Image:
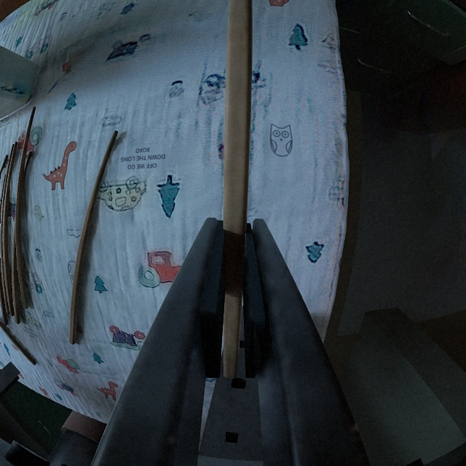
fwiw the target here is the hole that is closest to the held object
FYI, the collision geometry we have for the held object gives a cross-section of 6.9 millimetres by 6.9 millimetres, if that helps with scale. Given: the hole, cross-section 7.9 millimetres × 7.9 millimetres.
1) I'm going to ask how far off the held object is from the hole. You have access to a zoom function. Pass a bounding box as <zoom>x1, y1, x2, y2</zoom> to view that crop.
<zoom>180, 310, 280, 410</zoom>
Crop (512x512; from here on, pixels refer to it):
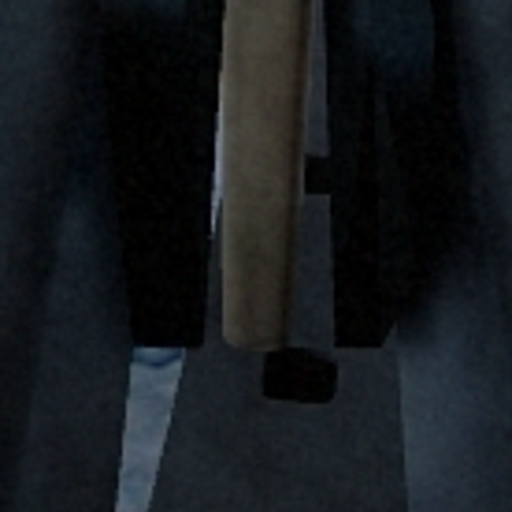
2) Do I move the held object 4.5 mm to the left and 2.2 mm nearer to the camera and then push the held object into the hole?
Not yet. That move goes the wrong way. Swing the held object's tail end 13.3° further from the camera, pivoting on its leading end. Move the held object 4.5 mm to the right and 2.2 mm nearer to the camera. Then push it straight in.
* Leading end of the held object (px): [258, 330]
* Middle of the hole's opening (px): [299, 374]
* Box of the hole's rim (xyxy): [258, 344, 339, 404]
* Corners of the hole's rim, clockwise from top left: [266, 344], [339, 350], [334, 404], [258, 398]
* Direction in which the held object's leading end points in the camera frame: [-0.02, 0.90, 0.43]
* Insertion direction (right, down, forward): [-0.02, 0.98, 0.21]
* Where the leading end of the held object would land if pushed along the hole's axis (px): [257, 357]
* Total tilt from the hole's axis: 13.3°
